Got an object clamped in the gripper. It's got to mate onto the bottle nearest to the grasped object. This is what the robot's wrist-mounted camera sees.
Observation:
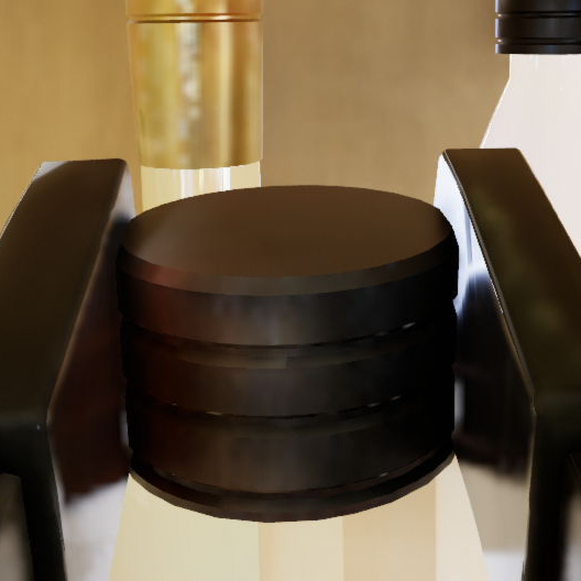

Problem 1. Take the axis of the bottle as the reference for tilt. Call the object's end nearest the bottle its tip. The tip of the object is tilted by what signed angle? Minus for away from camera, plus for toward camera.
-4°
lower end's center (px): (293, 429)
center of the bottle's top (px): (397, 484)
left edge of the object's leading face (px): (124, 433)
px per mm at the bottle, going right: 11.2
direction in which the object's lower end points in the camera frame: [0.01, 0.98, 0.21]
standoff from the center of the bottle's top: 5.4 mm
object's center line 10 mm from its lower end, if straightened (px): (290, 319)
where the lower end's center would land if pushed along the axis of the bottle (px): (294, 486)
